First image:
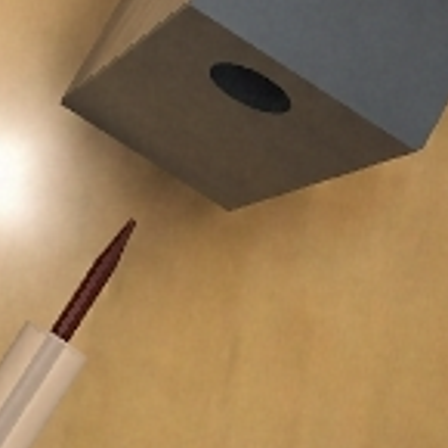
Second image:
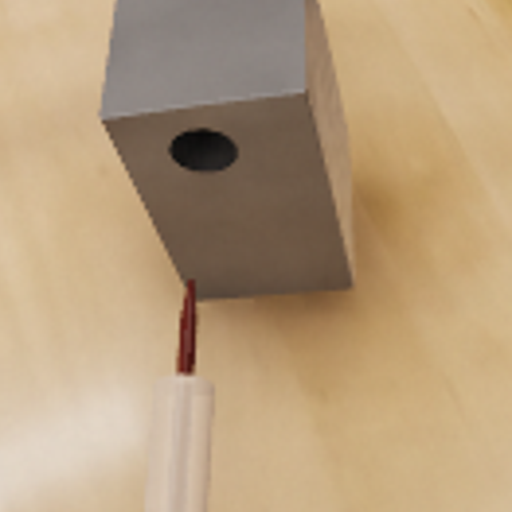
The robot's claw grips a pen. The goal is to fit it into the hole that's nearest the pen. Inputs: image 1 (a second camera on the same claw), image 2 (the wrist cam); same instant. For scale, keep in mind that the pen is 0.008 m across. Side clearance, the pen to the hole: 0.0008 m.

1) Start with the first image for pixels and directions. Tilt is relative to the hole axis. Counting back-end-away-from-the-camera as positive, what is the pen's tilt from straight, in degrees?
4.1 degrees
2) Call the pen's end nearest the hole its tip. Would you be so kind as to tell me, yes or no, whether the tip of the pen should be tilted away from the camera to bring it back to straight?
Yes
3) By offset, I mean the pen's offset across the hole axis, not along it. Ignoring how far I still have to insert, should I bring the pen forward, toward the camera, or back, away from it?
I should bring it forward.
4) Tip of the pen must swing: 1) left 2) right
1
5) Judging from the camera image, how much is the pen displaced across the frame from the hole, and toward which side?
4 mm toward the left
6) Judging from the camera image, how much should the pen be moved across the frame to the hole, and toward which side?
4 mm toward the right
